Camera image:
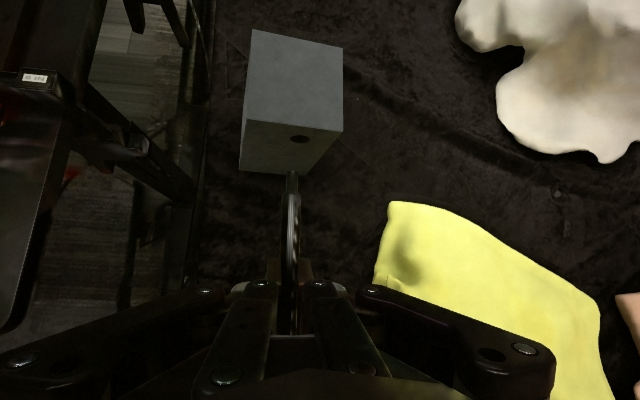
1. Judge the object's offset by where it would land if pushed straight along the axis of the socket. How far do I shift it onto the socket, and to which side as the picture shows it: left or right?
3.5 mm to the right
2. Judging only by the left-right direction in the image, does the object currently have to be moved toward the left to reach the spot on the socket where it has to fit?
No
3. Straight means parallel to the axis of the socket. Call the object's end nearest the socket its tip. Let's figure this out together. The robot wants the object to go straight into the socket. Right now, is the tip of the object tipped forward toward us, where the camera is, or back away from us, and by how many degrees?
Forward toward us, 4.2 degrees.
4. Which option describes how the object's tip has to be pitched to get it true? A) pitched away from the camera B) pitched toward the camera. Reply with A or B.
A
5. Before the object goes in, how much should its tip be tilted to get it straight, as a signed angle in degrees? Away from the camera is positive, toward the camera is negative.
+4.2°
